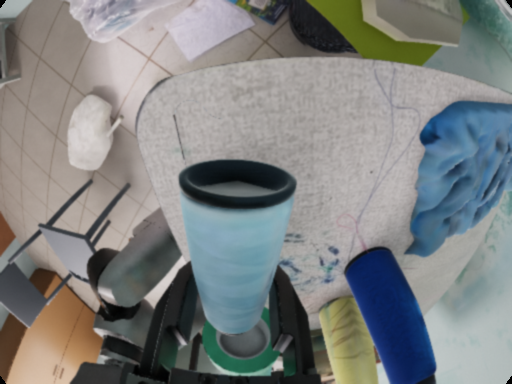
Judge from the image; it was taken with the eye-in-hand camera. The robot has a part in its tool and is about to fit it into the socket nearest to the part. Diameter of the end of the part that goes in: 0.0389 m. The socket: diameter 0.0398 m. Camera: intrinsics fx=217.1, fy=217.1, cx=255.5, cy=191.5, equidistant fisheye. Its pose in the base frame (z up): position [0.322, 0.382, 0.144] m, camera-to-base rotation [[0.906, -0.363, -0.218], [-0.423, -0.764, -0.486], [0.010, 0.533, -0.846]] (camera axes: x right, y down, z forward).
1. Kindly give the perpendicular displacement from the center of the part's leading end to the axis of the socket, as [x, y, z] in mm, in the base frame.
[6.7, -3.6, 3.0]
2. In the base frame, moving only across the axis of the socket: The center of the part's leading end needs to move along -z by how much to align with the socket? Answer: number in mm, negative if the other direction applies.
-3
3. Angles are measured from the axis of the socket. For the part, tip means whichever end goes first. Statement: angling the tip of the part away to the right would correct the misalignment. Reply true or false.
true
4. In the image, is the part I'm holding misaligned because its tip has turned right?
No
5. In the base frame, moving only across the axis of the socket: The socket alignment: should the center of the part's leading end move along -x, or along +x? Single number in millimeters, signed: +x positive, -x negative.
7
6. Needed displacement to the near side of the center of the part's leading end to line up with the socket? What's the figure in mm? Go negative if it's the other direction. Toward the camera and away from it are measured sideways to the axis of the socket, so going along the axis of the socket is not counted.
3
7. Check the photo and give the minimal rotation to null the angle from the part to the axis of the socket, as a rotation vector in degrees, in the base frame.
[8, -4, 2]
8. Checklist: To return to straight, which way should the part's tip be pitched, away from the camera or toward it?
The tip should be pitched 8.7° away from the camera.
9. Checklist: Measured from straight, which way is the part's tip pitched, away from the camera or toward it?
The tip is pitched 8.7° toward the camera.
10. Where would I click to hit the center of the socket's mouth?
(243, 334)
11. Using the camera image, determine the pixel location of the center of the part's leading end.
(232, 319)
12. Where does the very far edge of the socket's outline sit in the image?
(242, 313)
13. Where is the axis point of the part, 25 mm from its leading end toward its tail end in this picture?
(233, 299)
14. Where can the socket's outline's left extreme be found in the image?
(218, 334)
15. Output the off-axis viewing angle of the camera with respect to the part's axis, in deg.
32.7°
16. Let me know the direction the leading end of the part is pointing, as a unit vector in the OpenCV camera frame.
[-0.08, 0.92, 0.39]
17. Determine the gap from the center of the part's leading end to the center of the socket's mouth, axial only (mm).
24 mm
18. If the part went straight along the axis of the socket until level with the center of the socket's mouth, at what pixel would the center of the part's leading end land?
(233, 331)
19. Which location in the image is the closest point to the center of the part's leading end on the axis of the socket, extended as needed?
(243, 323)
